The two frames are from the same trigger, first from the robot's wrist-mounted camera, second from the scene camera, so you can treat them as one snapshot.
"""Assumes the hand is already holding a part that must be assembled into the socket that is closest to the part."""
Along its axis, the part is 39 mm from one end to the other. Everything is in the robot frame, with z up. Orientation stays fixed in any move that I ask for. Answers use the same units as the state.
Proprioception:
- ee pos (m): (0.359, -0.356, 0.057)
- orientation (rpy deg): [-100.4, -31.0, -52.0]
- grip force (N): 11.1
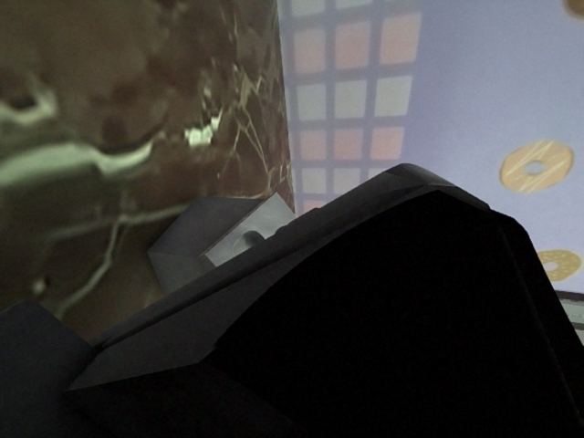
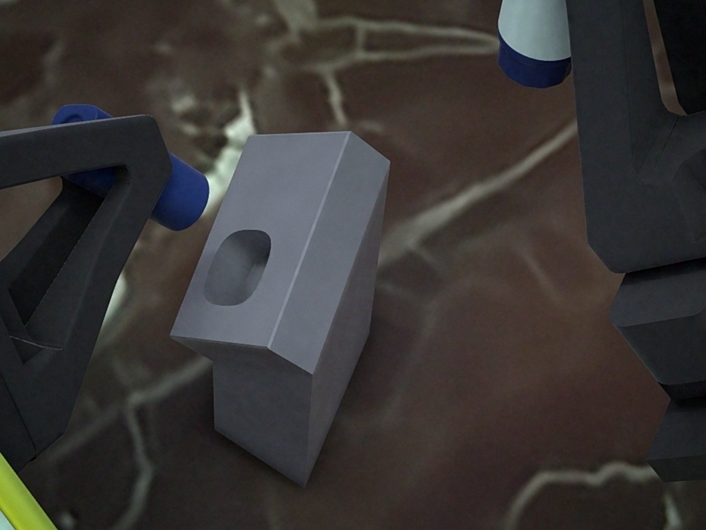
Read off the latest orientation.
[-100.4, -31.0, -52.0]

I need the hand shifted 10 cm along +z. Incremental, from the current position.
(0.000, 0.000, 0.100)
